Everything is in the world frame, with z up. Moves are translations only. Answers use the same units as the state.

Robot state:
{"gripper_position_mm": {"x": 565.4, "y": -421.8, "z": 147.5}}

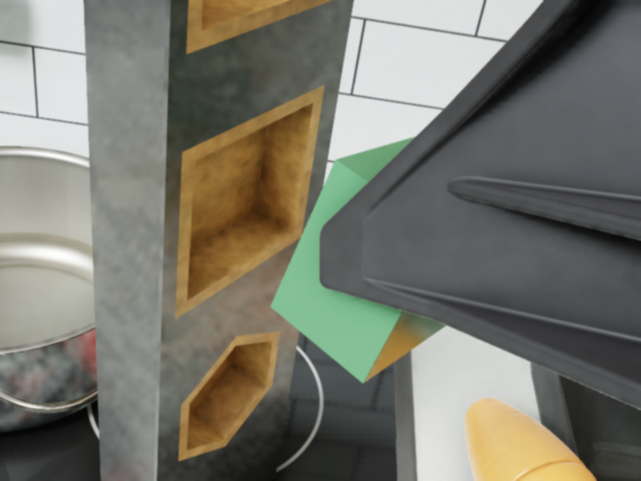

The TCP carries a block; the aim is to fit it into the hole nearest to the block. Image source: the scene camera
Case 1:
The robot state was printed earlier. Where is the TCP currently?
{"x": 565.4, "y": -421.8, "z": 147.5}
